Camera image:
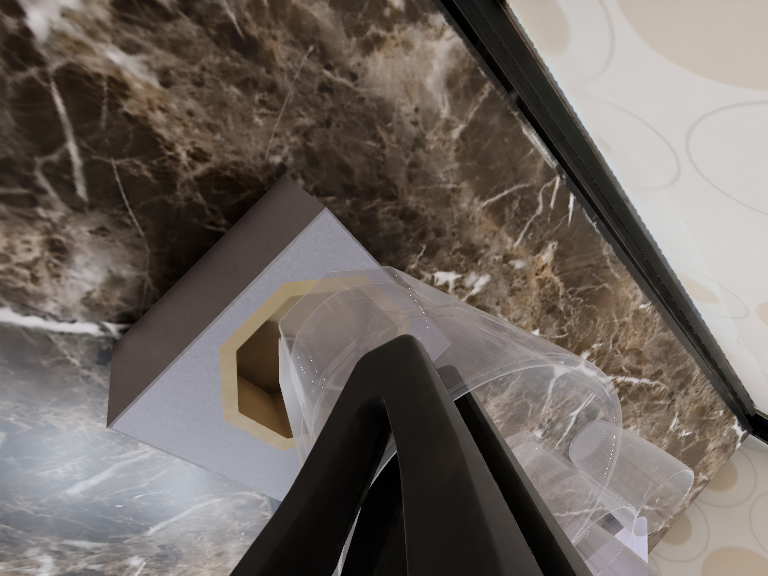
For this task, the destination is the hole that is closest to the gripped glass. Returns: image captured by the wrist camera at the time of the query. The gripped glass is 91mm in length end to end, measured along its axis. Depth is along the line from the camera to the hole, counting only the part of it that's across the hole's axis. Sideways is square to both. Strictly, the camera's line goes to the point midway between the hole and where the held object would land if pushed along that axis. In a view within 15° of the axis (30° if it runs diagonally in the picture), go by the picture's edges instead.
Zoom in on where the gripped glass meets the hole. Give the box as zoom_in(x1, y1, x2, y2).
zoom_in(100, 150, 520, 570)
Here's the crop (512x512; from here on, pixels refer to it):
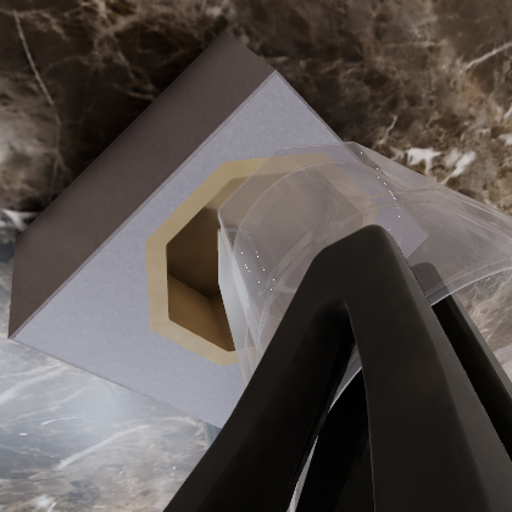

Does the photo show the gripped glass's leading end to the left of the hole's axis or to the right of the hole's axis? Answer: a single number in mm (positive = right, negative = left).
17

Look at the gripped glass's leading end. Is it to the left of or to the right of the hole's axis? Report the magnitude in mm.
17 mm right

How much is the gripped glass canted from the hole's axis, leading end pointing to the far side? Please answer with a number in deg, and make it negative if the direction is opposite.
3

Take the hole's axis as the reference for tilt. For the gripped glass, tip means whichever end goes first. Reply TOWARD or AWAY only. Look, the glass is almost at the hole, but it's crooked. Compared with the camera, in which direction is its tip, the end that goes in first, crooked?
AWAY

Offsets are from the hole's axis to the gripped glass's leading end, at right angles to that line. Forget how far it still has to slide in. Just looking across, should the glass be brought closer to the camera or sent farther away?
farther away

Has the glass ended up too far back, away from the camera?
No
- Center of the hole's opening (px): [271, 264]
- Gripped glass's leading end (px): [310, 231]
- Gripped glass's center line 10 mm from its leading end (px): [322, 245]
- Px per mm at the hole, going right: 3.0
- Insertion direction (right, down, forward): [-0.44, -0.40, 0.80]
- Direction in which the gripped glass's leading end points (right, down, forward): [-0.42, -0.36, 0.83]
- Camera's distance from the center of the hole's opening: 19.2 cm
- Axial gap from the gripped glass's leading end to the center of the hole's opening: 5 mm
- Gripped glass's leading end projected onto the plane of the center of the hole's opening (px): [304, 224]
